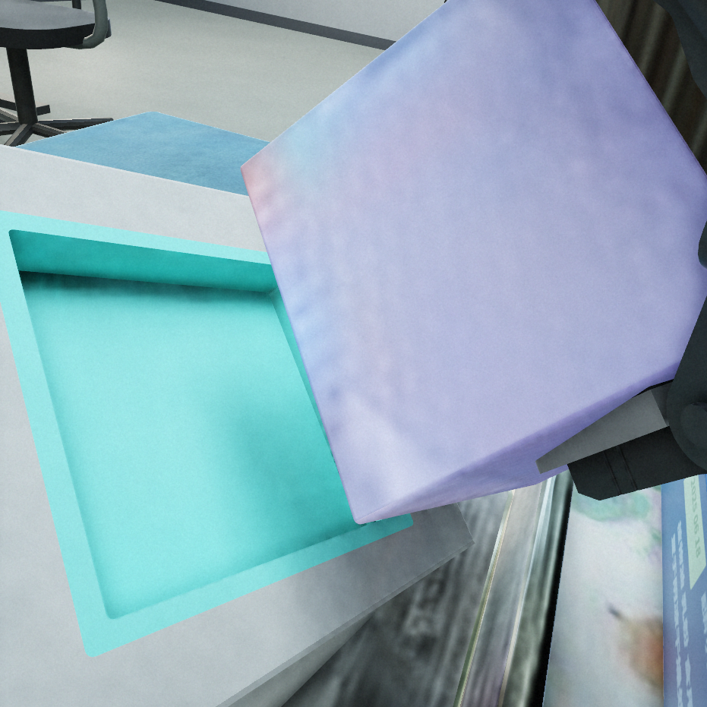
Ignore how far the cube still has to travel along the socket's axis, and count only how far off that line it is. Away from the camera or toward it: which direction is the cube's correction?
Toward the camera.
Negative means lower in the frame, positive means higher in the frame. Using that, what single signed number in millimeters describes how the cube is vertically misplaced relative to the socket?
-13.0 mm
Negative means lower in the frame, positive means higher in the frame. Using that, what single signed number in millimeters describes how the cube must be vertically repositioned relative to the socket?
+13.0 mm
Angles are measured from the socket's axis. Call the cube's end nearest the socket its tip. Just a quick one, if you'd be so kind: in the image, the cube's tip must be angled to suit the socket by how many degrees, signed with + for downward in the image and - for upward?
+2°
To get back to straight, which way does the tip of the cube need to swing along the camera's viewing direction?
Away from the camera
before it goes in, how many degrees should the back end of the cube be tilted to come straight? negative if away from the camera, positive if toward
+4°
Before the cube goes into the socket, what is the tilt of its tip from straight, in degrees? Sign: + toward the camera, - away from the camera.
+4°
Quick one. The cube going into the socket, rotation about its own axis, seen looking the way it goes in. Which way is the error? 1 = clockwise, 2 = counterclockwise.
1
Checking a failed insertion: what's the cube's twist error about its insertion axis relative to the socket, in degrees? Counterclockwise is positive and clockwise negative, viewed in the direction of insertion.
-4°
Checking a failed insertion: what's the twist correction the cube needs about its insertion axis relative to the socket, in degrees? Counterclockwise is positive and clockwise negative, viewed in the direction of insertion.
4°
